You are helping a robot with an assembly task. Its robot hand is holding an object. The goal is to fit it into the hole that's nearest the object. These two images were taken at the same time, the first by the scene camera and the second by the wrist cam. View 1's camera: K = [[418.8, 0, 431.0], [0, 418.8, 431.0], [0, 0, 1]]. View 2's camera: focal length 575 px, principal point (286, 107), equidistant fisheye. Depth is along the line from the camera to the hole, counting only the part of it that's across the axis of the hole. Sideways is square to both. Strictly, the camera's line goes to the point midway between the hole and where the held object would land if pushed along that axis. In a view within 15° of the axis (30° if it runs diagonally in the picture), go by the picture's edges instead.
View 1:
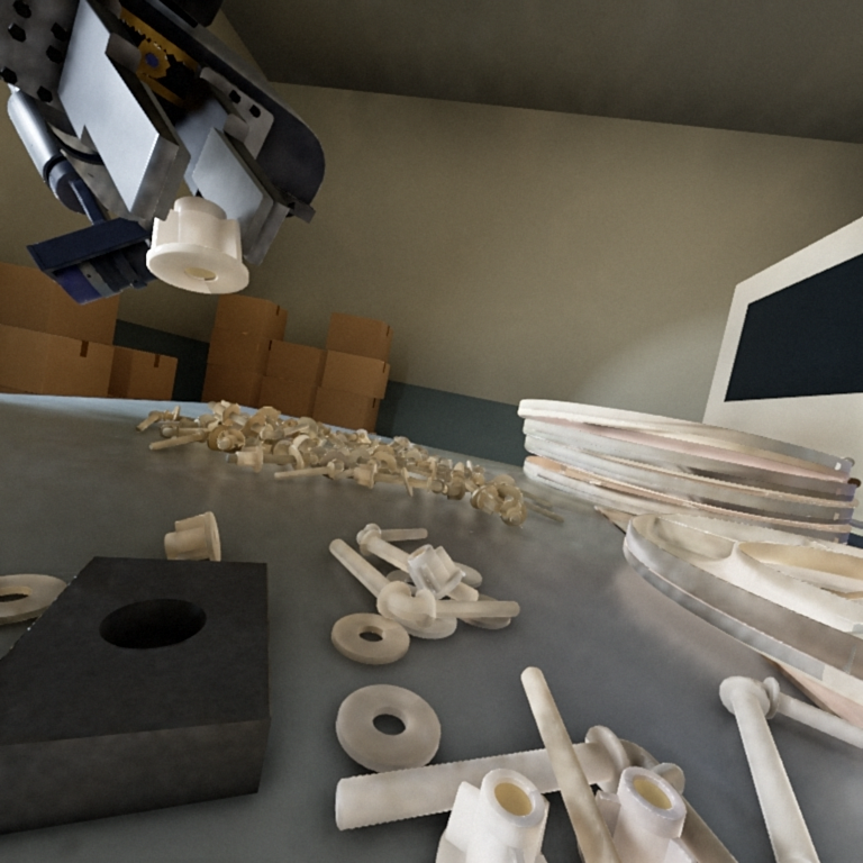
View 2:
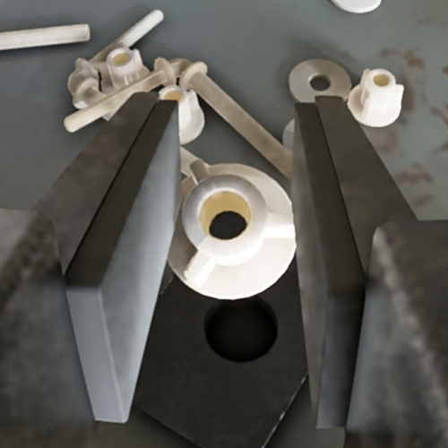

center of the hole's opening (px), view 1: (156, 621)
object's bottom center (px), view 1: (200, 275)
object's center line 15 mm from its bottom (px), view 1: (201, 222)
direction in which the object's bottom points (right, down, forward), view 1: [0.04, 0.99, -0.10]
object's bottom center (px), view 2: (229, 231)
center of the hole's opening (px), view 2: (240, 326)
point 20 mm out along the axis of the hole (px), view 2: (239, 309)
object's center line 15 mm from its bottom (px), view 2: (225, 218)
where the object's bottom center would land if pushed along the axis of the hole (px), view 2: (241, 348)
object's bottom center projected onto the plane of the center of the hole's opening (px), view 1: (145, 609)

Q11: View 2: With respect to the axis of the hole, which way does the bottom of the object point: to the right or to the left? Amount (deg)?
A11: left, 1.0°

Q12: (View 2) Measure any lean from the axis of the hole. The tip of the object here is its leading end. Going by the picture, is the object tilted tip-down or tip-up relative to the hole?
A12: tip-up

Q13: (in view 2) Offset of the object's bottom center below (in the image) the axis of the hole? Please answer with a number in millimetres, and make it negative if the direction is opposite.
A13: 7.6

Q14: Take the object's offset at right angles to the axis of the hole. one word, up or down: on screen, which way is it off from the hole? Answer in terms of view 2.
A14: down
